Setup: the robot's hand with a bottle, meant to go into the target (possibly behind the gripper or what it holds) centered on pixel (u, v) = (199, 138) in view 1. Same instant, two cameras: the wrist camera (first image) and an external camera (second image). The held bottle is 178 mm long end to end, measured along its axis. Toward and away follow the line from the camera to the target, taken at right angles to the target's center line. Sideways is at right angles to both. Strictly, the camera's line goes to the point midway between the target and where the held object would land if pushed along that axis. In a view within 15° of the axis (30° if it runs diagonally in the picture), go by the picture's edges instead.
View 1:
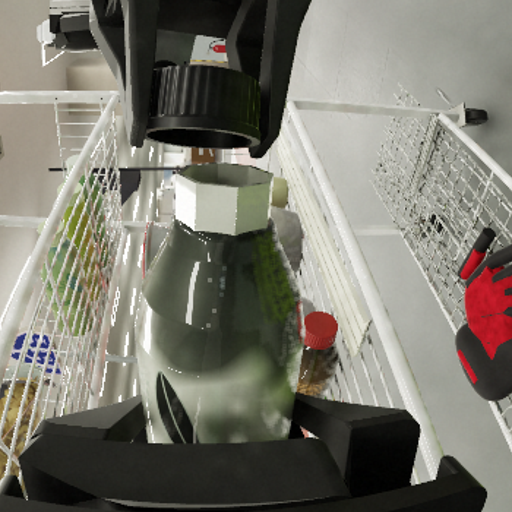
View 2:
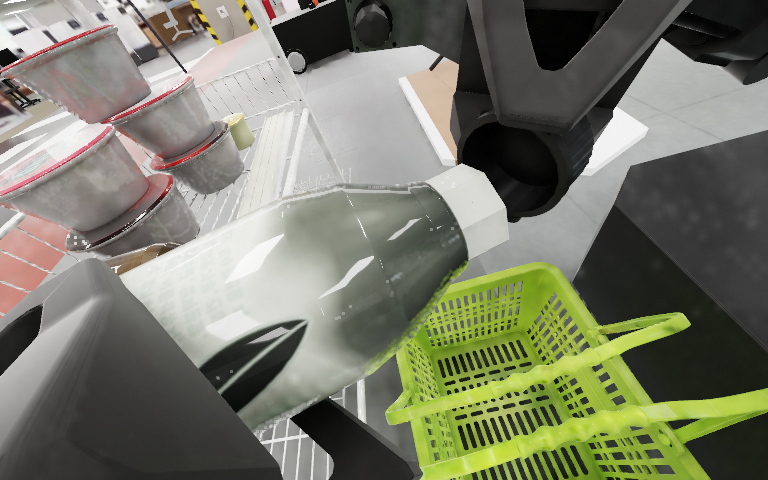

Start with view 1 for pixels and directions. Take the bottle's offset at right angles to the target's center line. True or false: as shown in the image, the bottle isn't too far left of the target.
True
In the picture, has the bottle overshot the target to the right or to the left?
It has overshot to the right.
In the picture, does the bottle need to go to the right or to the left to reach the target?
It needs to go to the left.
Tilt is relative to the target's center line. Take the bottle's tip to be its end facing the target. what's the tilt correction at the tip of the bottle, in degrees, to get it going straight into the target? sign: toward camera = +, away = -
-20°
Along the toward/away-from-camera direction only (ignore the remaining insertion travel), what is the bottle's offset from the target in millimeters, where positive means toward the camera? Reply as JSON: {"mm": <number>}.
{"mm": -2.2}
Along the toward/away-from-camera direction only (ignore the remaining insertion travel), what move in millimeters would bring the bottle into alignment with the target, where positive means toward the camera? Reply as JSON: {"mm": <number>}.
{"mm": 2.2}
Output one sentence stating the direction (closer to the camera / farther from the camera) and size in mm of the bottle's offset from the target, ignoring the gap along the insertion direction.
The bottle is 2.2 mm farther from the camera.
